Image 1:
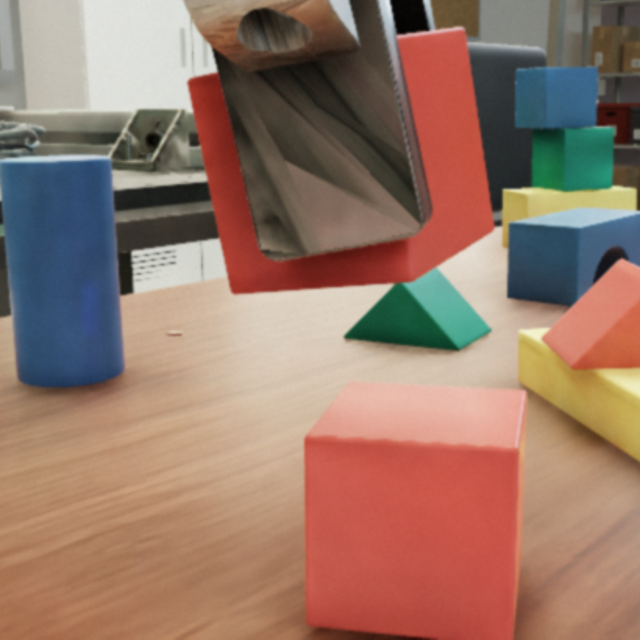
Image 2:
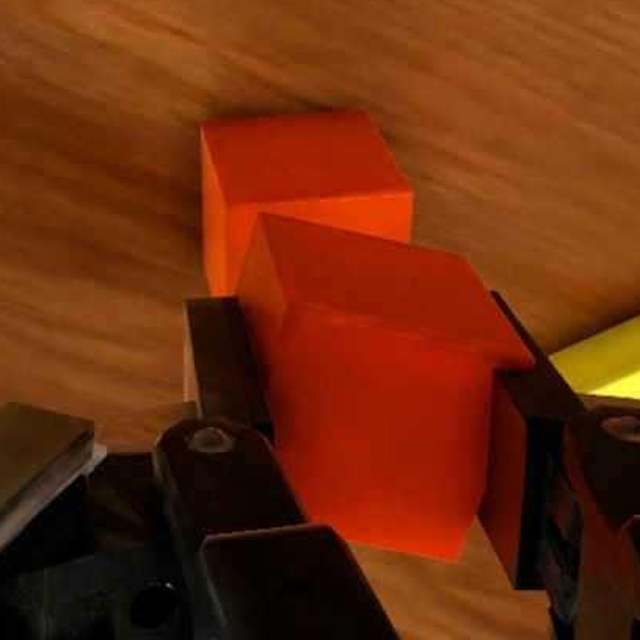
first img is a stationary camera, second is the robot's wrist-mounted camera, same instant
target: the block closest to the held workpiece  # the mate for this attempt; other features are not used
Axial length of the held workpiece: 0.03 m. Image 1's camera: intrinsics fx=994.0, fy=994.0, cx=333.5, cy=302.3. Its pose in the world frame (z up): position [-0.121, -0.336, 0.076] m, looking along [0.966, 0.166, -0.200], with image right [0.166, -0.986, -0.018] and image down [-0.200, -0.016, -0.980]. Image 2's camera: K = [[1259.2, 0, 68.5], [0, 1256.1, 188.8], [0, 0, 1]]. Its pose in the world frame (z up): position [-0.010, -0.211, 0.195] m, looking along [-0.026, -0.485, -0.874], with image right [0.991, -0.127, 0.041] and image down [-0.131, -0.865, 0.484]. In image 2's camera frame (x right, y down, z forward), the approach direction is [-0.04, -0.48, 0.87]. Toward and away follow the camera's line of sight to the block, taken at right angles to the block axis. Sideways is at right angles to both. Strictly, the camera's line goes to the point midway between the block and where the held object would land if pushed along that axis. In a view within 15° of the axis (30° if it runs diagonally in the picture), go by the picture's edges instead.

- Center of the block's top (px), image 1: (422, 410)
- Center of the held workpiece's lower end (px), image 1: (367, 262)
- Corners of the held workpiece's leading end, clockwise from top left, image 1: (229, 296), (331, 246), (496, 231), (414, 283)
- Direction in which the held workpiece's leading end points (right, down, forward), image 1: [0.19, 0.96, 0.21]
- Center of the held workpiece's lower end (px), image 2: (332, 325)
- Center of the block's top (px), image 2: (317, 279)
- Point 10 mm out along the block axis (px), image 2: (332, 315)
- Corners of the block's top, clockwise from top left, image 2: (226, 205), (415, 190), (403, 348), (227, 362)
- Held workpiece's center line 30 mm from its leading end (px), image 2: (376, 438)
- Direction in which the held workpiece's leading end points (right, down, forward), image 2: [0.03, -0.34, 0.94]
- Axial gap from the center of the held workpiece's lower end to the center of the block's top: 22.8 mm
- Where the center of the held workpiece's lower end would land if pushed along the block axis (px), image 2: (299, 240)
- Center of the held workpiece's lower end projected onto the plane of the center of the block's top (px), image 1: (369, 414)
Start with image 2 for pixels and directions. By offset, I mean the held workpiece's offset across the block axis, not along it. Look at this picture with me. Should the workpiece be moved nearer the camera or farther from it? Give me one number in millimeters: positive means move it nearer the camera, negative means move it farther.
-8.2 mm
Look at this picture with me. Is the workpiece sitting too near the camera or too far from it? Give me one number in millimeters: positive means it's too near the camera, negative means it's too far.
+8.2 mm
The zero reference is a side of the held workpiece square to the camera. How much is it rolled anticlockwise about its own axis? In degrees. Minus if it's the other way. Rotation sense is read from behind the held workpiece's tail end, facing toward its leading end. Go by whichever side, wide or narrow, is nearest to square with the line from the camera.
-35
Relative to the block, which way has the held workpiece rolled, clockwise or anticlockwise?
Clockwise
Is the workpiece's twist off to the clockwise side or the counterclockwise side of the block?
clockwise
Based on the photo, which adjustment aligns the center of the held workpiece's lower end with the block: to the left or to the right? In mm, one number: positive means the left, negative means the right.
-0.5
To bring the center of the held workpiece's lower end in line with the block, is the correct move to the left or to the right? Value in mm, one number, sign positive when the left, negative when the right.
-0.5
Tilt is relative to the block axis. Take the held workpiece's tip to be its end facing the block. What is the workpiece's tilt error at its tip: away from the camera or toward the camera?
The tip is off by 10° away from the camera.
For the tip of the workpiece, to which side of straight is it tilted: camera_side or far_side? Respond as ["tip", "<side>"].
["tip", "far_side"]
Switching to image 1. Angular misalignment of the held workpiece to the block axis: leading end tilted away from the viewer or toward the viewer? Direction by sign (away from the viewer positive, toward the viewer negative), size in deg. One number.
2
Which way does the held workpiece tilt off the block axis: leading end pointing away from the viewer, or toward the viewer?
Away
